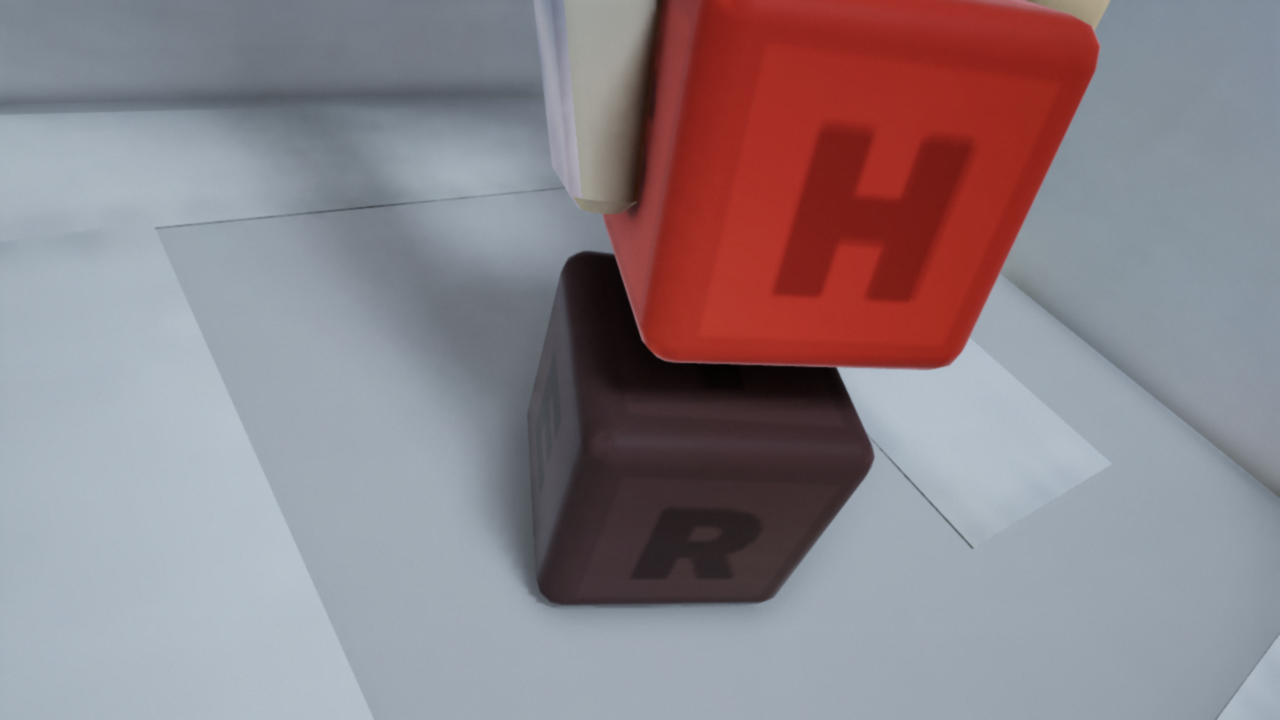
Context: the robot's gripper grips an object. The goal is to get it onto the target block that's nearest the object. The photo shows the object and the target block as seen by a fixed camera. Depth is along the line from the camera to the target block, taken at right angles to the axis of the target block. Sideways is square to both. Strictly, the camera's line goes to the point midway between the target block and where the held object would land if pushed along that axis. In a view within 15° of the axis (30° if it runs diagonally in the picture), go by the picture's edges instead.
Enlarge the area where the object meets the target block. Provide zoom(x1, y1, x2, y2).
zoom(420, 0, 1130, 710)
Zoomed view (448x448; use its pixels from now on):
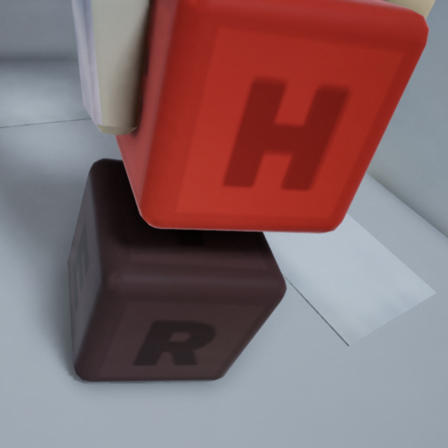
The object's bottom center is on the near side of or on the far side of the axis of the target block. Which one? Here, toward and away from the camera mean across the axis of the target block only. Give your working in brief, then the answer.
Bottom at (213, 185), target block at (186, 214)
Gap along the axis ≈ 6.3 mm
Pushed straight on, it lands at (201, 210)
Its miss has a component of 10.4 px to the far side
Scale that way ≈ 3.19 px/mm
Offset = 10.4 / 3.19 = 3.3 mm
So: far side
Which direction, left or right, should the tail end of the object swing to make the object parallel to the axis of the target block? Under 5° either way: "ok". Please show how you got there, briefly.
Bottom at (213, 185)
30 mm back along its center line: (262, 10)
If it were straight, that would be at (289, 24)
The difference has a component of 31.2 px left
At about 6.89 px/mm, that's 31.2 / 6.89 = 4.5 mm
Its tail end leans asin(4.5 / 30) = 9° that way, so its bottom points right
So: right
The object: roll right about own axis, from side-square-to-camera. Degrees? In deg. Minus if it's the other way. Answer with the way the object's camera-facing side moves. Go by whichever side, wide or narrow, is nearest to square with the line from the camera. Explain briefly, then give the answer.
Across its bottom, its midline runs from (126, 180) to (293, 189)
Square to the camera, that would run from (128, 162) to (303, 208)
So it's rolled about 25° right
So: 25
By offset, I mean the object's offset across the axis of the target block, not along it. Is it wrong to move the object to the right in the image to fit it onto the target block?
Yes
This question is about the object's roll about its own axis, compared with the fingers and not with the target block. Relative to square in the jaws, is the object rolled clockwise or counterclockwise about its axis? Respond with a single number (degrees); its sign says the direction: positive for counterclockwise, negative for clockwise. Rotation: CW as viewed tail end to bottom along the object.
-1
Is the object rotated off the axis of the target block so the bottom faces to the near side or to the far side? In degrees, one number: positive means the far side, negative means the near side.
-7
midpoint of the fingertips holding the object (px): (219, 132)
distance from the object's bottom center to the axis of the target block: 3.9 mm
